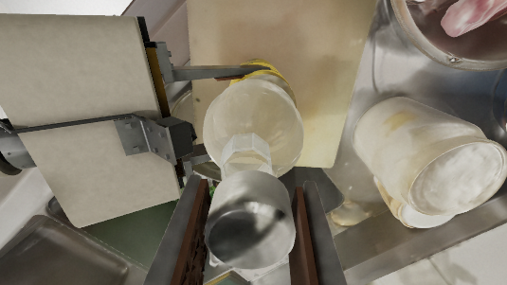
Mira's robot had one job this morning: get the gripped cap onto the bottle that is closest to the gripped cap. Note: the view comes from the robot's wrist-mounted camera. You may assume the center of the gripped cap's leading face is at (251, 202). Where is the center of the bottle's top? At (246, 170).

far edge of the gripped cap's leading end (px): (250, 230)
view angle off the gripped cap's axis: 39.2 deg
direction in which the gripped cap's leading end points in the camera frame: [-0.01, -0.50, 0.87]
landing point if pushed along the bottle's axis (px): (251, 177)
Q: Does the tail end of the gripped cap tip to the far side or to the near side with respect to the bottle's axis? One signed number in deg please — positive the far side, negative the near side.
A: -0.5
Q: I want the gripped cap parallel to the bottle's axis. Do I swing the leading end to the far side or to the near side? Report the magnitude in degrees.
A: near side, 0.5 deg
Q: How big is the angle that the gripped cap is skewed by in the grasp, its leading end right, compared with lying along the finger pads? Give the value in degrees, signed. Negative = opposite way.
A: -0.4
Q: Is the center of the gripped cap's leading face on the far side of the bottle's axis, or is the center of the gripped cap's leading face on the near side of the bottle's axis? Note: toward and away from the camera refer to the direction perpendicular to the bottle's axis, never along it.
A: far side
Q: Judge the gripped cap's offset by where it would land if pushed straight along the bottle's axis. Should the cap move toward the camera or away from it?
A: toward
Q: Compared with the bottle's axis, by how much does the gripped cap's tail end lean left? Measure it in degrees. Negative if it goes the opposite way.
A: +1.2
